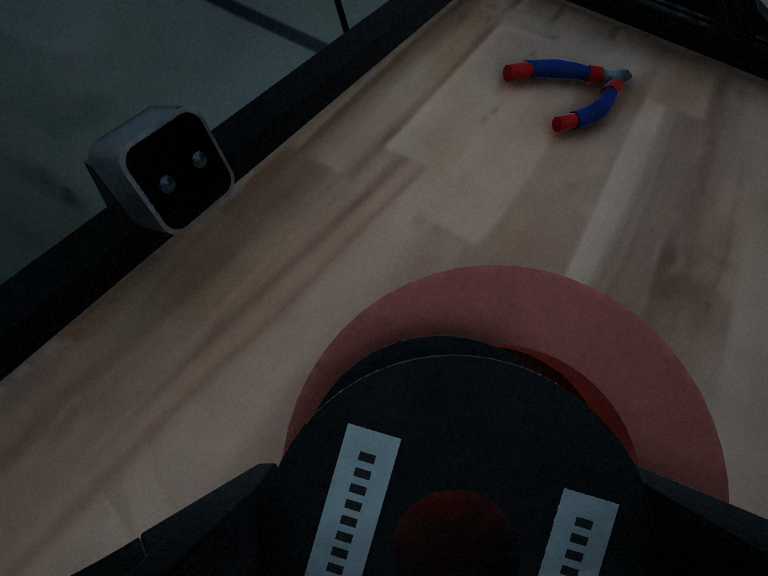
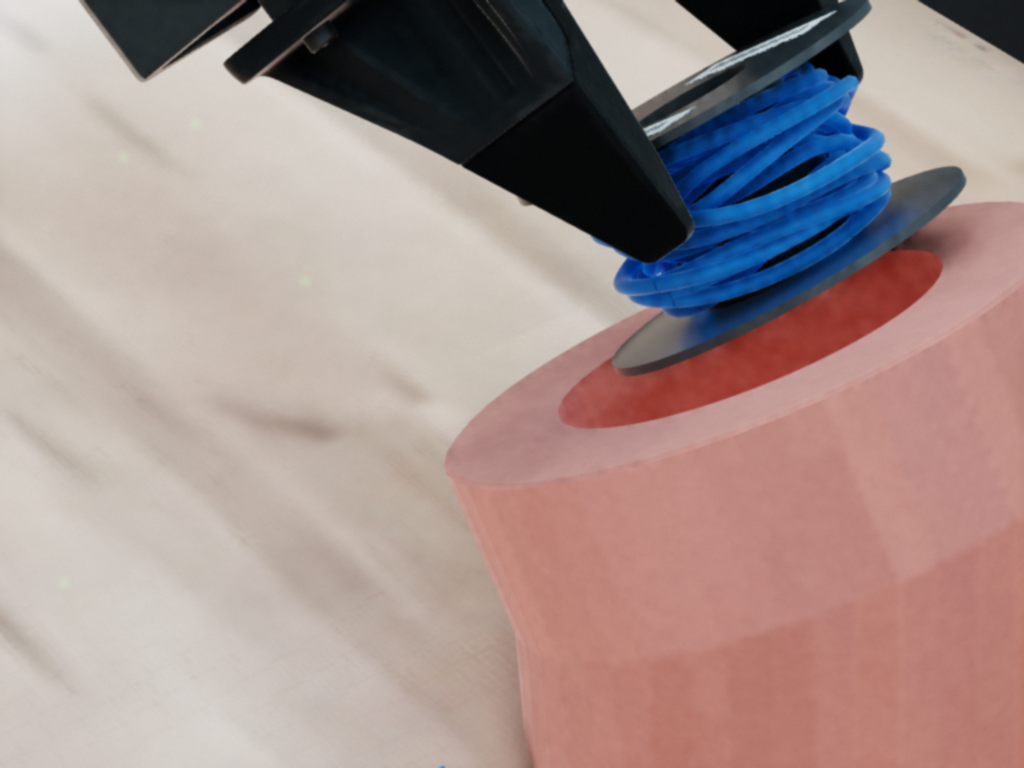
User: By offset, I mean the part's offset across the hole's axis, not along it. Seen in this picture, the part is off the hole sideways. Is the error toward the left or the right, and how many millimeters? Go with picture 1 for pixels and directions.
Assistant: Toward the left, 15.7 mm
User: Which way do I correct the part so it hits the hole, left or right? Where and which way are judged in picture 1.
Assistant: right
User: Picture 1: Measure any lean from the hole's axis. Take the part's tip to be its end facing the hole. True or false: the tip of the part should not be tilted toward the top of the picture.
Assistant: True
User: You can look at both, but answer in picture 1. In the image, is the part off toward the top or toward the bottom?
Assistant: Top
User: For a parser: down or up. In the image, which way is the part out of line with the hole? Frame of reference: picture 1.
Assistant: up
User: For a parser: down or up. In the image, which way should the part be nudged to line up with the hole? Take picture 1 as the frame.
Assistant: down
